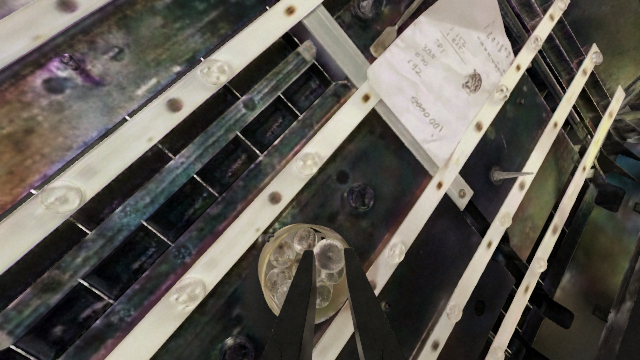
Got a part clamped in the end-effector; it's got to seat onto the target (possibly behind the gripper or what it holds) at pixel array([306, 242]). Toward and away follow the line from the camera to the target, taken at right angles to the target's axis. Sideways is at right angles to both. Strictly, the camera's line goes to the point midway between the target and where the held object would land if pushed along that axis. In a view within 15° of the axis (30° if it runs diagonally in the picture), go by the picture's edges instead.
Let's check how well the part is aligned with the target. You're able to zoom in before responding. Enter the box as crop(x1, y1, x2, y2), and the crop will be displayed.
crop(270, 210, 370, 310)
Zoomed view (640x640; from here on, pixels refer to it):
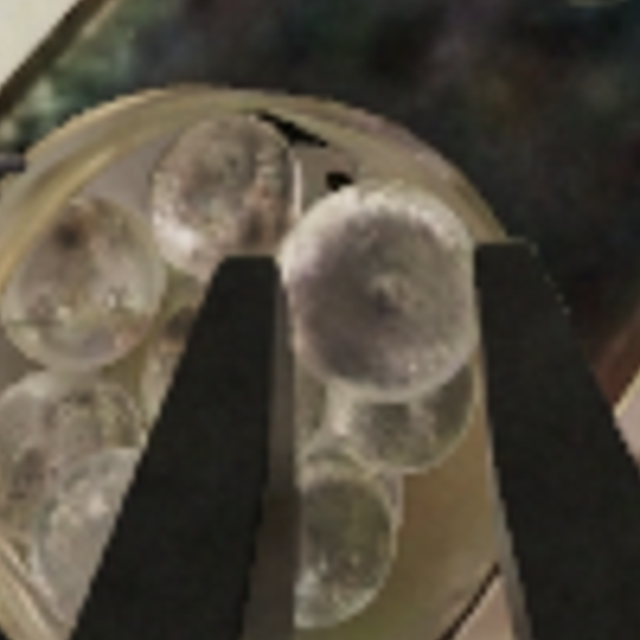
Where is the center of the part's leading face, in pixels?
(383, 288)
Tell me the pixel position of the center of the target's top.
(236, 204)
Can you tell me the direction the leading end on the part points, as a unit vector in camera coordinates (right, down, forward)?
[0.05, 0.17, 0.98]
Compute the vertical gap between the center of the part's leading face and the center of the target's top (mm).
34.7 mm
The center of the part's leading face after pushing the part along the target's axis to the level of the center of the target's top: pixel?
(238, 205)
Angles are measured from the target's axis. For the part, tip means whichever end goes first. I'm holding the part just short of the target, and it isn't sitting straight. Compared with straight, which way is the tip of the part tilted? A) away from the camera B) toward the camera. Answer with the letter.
A
